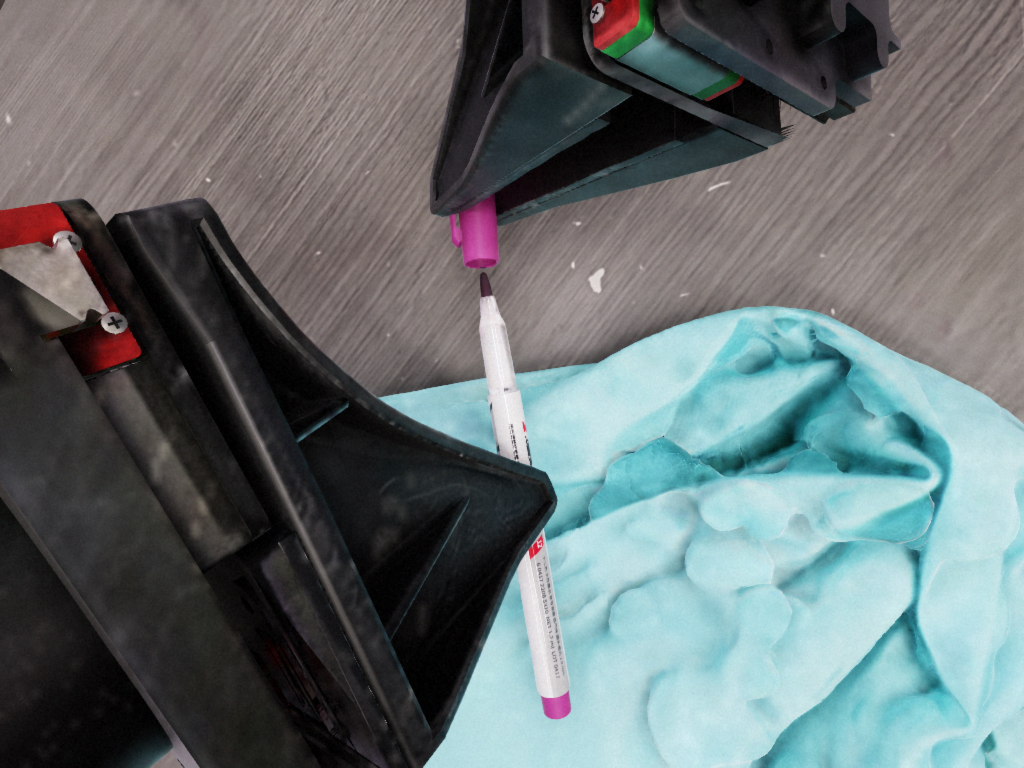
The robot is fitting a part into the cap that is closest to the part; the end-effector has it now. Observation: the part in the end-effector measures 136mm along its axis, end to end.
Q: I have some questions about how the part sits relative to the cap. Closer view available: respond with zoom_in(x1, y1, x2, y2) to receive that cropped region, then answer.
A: zoom_in(410, 230, 540, 360)
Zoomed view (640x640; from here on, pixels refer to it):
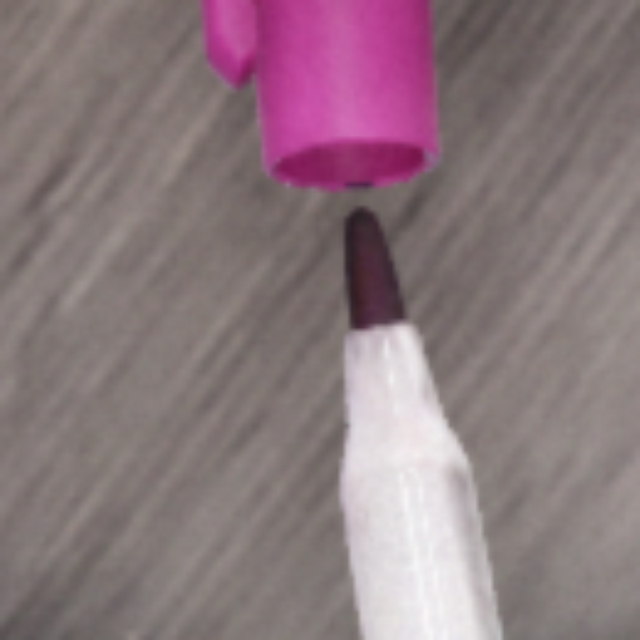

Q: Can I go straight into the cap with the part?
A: Not yet. Tilt the part's rear end 5° left and 6° towards the camera, pivoting on its leading end. Then push it straight in.
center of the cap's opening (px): (351, 166)
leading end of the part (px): (359, 208)
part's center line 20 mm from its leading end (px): (415, 535)
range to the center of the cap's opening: 16.4 cm
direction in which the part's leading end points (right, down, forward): [-0.17, -0.98, -0.05]
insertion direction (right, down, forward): [-0.08, -1.00, 0.05]
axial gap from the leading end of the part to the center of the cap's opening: 2.7 mm
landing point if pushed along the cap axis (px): (355, 164)
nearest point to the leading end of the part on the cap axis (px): (355, 210)
